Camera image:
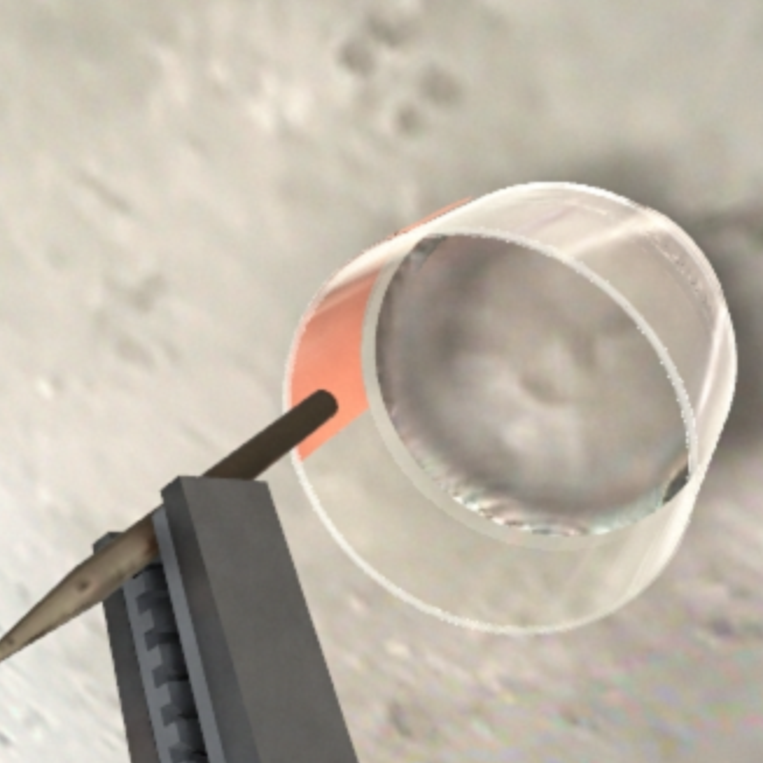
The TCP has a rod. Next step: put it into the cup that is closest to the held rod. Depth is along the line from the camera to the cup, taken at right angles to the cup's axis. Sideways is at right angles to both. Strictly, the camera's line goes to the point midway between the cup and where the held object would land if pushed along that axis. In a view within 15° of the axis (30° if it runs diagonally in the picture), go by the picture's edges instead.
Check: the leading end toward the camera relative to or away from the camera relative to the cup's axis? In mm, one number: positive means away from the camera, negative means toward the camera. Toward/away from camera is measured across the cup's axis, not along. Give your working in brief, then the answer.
Leading end at [325, 403], cup at [470, 443]
Gap along the axis ≈ 1.5 mm
Pushed straight in, it lands at [330, 399]
Its miss has a component of 77.0 px away from the camera
Scale that way ≈ 5.99 px/mm
Offset = 77.0 / 5.99 = 12.9 mm
Answer: 12.9
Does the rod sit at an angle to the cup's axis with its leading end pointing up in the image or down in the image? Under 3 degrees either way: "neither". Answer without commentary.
neither
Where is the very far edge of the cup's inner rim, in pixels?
[344, 544]
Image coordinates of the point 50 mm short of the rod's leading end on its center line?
[94, 579]
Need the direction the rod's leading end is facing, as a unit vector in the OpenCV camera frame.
[0.44, -0.34, 0.83]
